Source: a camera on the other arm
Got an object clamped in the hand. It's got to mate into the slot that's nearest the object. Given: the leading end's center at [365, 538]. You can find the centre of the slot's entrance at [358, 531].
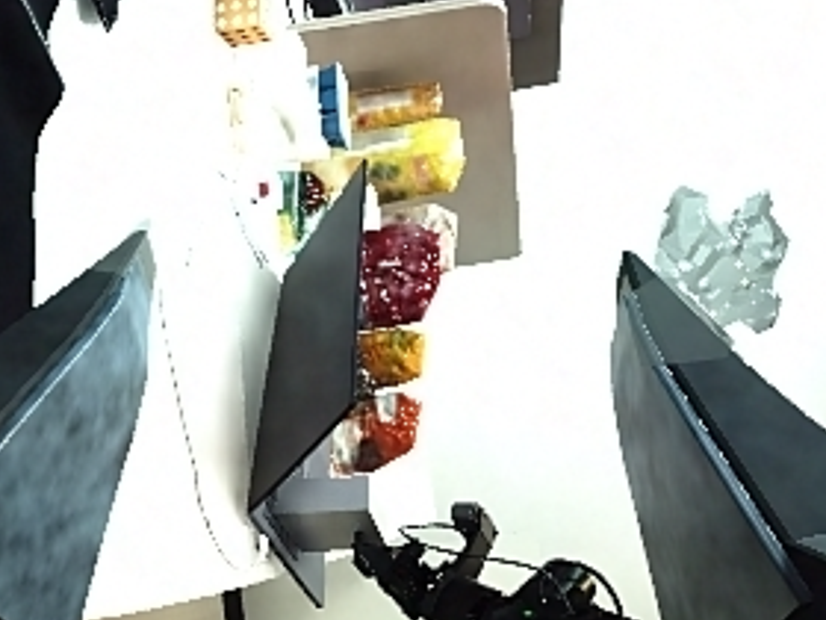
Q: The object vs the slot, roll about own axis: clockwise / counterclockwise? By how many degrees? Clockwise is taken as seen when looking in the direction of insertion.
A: Unclear from this view: somewhere between 17 degrees clockwise and 19 degrees counterclockwise. I'd look again from closer, or from another side.
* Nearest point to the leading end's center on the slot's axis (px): [358, 533]
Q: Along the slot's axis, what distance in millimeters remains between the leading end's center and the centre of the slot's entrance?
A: Can't tell exactly from this far: probably 0 to 50 mm. A closer look would help.
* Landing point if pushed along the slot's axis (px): [365, 535]
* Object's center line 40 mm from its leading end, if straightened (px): [365, 570]
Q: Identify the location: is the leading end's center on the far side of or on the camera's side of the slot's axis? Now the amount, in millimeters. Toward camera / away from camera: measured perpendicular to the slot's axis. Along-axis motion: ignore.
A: Unclear from this view: probably between 9.0 mm to the camera's side and 19.0 mm to the far side. I'd look again from closer, or from another side.
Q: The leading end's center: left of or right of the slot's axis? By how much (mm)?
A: Hard to tell from this view: somewhere between 3.0 mm left and 10.0 mm right. A closer look or another angle would help.
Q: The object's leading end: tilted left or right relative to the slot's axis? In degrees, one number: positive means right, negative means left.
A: +4
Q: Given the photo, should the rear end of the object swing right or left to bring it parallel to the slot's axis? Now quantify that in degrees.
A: Right, 4 degrees
